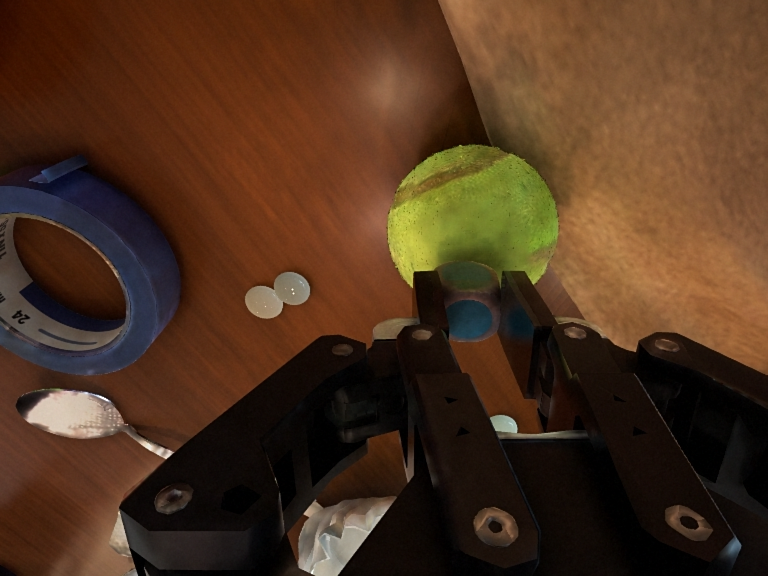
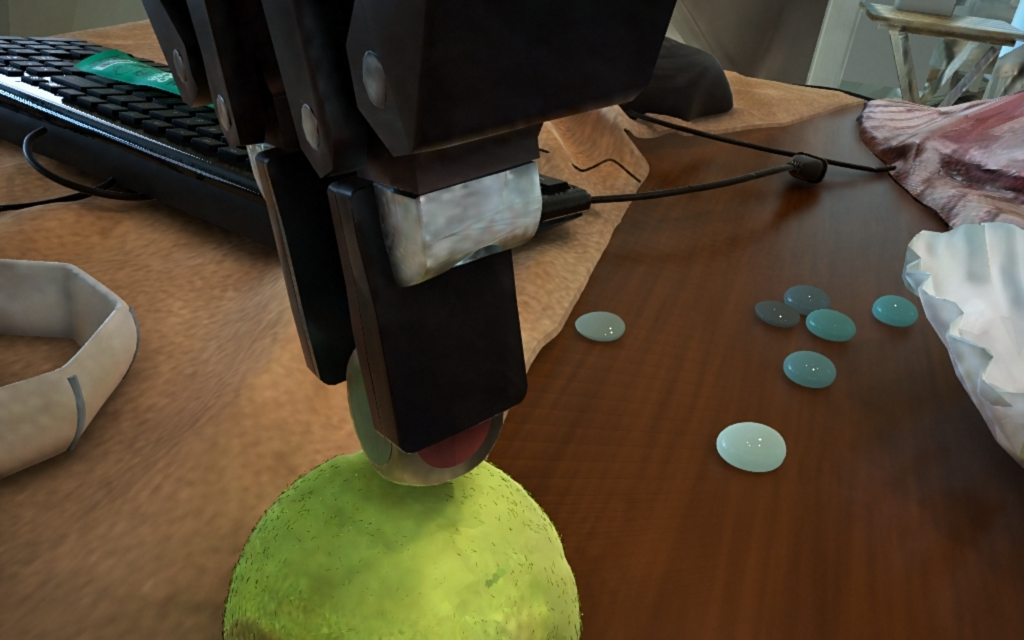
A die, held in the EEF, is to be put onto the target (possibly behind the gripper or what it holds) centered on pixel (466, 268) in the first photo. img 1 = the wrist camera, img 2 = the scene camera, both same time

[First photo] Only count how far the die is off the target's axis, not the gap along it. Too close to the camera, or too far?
Too far.
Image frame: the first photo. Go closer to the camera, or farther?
Closer.
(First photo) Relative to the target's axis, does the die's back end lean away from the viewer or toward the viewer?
toward
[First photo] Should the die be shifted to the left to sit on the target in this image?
No
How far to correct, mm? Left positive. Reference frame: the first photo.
-0.9 mm
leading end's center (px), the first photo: (461, 283)
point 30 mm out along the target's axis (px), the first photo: (460, 319)
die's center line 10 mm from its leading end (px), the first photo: (465, 299)
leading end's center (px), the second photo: (425, 452)
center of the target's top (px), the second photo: (409, 484)
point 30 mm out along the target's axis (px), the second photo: (416, 327)
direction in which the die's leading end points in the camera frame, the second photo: [0.04, 0.93, 0.37]
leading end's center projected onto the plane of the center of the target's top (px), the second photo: (423, 483)
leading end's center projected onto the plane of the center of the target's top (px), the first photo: (462, 273)
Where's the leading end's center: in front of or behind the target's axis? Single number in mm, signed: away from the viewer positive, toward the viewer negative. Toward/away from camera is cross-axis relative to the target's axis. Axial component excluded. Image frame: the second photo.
+0.2
